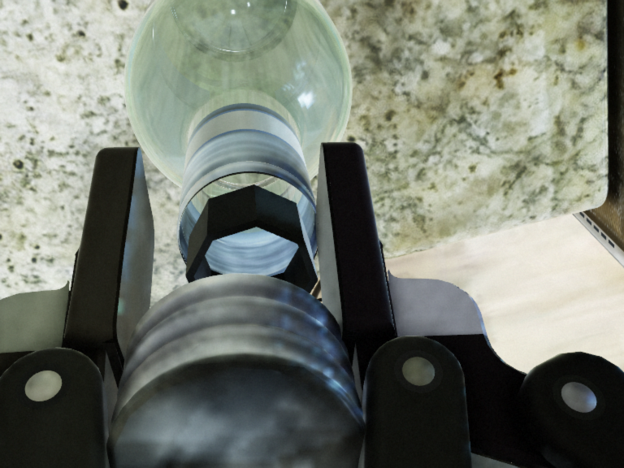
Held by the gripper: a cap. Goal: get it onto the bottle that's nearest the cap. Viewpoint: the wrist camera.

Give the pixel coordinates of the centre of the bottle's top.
[252, 278]
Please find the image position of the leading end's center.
[238, 363]
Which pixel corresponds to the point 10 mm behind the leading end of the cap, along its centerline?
[239, 415]
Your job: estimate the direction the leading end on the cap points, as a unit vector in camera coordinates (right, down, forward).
[-0.11, -0.47, 0.88]
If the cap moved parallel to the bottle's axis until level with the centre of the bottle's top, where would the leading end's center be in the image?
[235, 241]
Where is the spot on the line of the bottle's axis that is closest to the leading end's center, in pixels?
[260, 407]
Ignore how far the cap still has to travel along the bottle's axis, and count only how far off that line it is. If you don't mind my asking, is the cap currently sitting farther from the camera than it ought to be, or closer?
closer
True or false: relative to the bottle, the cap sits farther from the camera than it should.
False
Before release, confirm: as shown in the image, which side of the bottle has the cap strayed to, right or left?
Left
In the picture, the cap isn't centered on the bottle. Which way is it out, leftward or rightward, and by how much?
Leftward, 2.8 mm
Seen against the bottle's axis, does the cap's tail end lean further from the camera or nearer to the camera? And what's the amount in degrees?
0.8° nearer
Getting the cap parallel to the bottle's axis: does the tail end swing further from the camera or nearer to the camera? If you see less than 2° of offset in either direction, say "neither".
neither
